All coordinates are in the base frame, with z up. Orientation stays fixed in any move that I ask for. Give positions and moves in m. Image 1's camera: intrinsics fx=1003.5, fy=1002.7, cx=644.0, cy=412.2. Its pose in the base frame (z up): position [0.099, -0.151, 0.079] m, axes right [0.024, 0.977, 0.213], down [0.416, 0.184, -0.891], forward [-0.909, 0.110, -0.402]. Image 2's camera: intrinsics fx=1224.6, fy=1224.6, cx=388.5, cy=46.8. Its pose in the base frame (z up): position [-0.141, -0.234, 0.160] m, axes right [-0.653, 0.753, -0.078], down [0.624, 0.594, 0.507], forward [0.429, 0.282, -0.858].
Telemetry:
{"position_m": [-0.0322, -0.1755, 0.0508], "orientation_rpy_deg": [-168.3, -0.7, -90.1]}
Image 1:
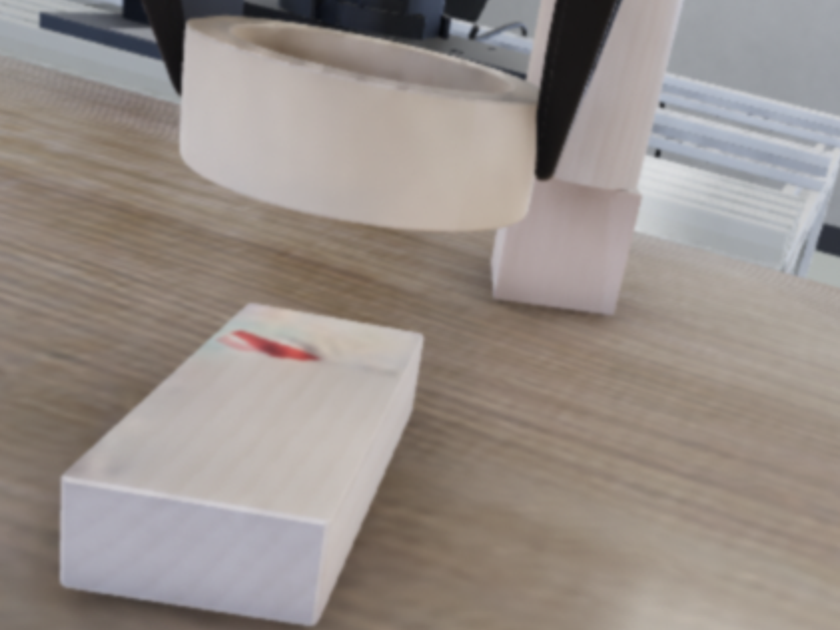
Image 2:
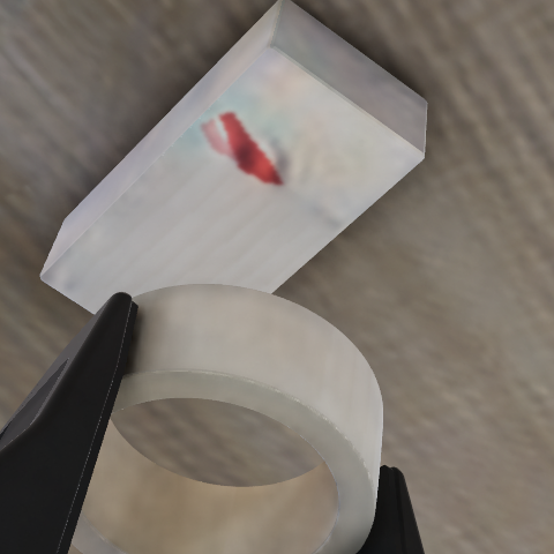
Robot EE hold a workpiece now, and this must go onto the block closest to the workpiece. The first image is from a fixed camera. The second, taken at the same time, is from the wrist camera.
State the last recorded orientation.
[-168.3, -0.7, -90.1]

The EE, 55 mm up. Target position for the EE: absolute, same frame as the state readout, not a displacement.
[-0.0322, -0.1755, 0.1058]

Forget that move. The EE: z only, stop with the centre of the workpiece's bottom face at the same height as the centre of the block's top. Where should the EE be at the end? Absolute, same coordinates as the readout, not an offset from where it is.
[-0.0322, -0.1755, 0.0201]
